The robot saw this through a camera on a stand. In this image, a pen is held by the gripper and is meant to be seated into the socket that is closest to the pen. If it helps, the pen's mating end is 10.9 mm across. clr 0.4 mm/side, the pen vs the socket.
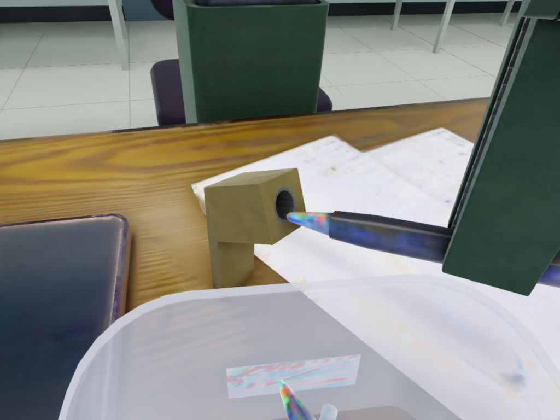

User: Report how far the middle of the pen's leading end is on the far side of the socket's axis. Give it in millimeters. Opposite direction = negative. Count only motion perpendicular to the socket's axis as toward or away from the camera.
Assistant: -0.9

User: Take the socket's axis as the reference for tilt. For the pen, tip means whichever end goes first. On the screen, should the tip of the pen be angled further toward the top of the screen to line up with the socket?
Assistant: No

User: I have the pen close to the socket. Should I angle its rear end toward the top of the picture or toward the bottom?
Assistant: Top

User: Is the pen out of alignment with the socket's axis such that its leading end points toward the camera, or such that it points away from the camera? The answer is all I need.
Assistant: Toward

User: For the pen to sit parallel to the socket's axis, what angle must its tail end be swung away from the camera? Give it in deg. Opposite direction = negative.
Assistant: -15
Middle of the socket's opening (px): (284, 205)
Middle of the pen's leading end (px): (286, 215)
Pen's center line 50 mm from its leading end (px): (425, 241)
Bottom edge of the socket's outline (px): (285, 220)
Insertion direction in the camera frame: [-0.79, 0.01, 0.61]
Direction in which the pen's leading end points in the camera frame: [-0.91, -0.16, 0.38]
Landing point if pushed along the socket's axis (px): (283, 215)
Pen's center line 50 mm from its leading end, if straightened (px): (420, 216)
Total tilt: 18°
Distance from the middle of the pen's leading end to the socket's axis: 4.2 mm
